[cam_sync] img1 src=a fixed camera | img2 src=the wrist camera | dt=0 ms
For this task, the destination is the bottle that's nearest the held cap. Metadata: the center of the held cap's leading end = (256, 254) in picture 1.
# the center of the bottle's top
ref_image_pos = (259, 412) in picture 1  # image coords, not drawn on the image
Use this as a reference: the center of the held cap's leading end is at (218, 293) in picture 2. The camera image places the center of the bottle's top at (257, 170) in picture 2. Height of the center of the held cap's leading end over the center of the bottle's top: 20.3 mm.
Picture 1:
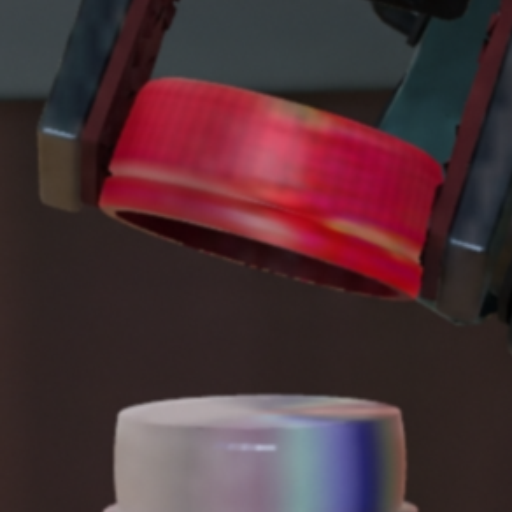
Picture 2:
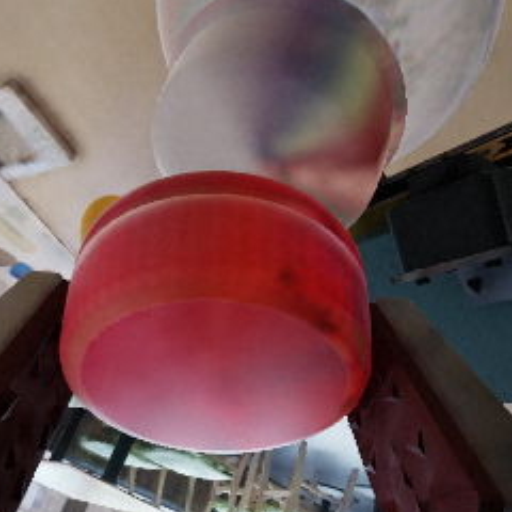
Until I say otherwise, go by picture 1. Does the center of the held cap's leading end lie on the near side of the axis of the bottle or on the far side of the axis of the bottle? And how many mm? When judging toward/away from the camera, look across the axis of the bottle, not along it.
near side, 5.0 mm
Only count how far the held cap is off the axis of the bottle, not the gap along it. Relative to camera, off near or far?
Near
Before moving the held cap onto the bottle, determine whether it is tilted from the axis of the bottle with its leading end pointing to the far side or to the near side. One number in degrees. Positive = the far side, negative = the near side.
-10
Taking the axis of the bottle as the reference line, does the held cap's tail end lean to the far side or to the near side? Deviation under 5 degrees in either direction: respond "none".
far side
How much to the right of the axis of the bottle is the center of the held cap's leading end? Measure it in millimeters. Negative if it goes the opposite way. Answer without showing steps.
-0.1
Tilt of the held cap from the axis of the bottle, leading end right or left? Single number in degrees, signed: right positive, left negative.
-17
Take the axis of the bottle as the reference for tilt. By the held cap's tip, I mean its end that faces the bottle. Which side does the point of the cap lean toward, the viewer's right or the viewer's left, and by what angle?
The viewer's left, 17°
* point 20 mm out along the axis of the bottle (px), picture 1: (257, 253)
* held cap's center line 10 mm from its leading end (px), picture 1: (279, 176)
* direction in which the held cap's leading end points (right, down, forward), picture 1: [-0.28, 0.96, -0.06]
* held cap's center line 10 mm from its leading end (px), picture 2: (214, 346)
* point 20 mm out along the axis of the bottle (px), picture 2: (216, 270)
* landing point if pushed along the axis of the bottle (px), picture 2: (257, 194)
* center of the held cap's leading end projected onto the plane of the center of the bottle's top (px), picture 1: (258, 417)
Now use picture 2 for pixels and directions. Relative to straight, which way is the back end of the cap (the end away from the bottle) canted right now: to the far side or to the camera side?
Camera side
